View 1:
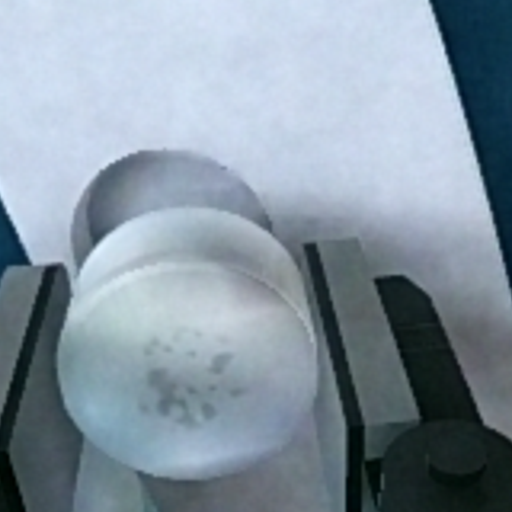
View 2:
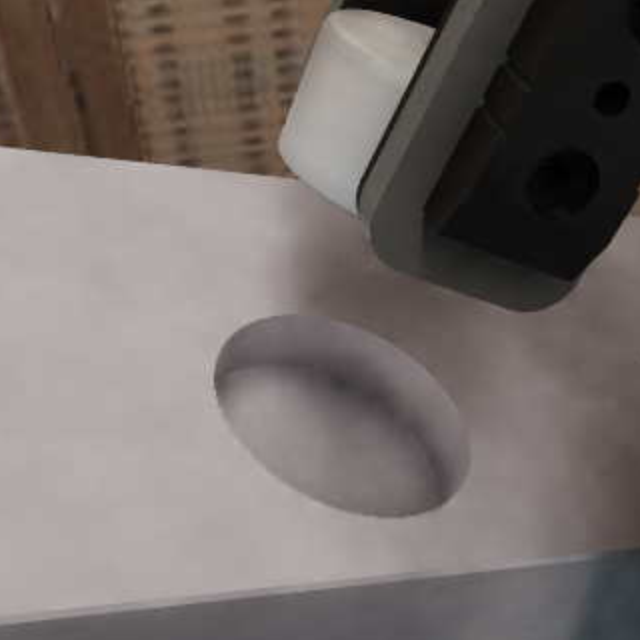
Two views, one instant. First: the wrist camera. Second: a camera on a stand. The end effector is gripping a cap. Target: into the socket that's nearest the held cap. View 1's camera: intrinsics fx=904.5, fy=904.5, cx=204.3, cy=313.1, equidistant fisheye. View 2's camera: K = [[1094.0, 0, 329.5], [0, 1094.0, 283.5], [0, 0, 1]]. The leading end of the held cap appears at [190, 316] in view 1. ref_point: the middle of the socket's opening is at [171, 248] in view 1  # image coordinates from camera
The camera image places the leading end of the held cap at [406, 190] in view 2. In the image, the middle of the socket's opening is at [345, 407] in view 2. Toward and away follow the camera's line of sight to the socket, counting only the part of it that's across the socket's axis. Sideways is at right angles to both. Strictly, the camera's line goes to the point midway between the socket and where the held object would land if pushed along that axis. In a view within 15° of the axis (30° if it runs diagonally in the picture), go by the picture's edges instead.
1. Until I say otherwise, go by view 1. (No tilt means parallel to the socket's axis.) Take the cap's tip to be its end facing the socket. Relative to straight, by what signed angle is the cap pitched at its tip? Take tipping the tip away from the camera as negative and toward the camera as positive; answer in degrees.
-4°
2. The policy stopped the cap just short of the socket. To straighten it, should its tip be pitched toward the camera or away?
Its tip should be pitched toward the camera.
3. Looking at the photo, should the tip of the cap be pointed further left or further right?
It should be pointed further right.
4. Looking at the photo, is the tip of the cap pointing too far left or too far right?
It's pointing too far left.
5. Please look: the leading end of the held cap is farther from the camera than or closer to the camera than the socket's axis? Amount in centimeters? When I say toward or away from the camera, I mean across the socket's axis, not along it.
0.56 cm closer
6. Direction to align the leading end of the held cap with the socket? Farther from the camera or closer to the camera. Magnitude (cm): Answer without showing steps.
0.56 cm farther
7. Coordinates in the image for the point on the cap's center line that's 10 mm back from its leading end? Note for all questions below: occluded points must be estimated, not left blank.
[188, 357]
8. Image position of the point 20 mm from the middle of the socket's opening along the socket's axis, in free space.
[140, 309]
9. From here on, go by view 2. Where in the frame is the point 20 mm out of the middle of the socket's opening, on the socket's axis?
[415, 279]
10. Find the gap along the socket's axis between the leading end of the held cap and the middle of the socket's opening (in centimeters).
2.57
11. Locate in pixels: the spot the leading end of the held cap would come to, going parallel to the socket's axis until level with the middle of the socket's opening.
[322, 357]
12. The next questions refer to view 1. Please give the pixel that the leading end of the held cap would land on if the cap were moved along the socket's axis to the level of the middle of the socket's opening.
[221, 235]
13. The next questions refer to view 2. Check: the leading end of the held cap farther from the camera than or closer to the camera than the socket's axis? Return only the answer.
farther
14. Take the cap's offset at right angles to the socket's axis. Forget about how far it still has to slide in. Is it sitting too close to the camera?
No
